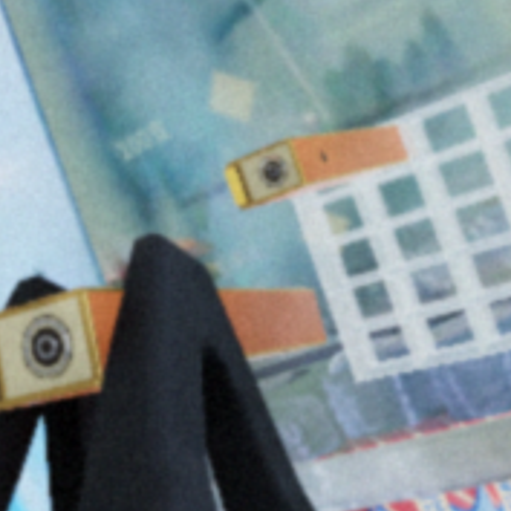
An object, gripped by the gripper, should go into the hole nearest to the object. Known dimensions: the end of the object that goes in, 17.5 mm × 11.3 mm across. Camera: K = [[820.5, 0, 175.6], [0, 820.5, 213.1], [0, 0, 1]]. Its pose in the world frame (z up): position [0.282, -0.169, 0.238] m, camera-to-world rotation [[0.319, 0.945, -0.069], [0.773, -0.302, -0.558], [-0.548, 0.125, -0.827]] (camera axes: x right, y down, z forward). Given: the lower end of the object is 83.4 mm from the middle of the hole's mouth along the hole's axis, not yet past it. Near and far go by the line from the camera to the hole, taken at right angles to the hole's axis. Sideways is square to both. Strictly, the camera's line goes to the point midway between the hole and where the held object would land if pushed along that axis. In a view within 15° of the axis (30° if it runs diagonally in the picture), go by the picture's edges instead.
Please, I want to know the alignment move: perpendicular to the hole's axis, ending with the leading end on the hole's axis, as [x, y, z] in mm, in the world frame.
[-3.0, 0.1, 0.0]
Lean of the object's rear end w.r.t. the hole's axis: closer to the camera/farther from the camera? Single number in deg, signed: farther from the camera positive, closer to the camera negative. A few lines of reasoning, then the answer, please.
Leading end at (281, 325)
50 mm back along its center line: (161, 337)
If it were straight, that would be at (135, 403)
The difference has a component of 47.0 px closer to the camera
At about 5.17 px/mm, that's 47.0 / 5.17 = 9.1 mm
Its rear end leans asin(9.1 / 50) = 10° that way, so its leading end points farther from the camera
=> -10
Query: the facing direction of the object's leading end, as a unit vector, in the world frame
[0.17, -0.15, -0.97]
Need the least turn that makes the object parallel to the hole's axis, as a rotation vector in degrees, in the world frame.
[9, 10, 0]
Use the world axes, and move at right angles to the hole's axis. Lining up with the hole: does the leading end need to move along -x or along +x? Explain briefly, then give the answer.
Move down in the image ≈ -3.0 mm, along [0.98, 0.18, 0.00]
Move farther from the camera ≈ -0.6 mm, along [0.18, -0.98, 0.00]
x: -3.0 × 0.98 + -0.6 × 0.18 = -3.0 mm
=> -x
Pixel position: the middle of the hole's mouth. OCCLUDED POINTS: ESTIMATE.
(406, 245)
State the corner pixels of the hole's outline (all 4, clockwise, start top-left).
(369, 233), (429, 214), (445, 258), (384, 276)
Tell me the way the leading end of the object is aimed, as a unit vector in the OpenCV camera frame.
[0.47, 0.08, 0.88]
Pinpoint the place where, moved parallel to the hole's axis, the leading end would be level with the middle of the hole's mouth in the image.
(410, 256)
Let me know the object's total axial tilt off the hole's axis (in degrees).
13°
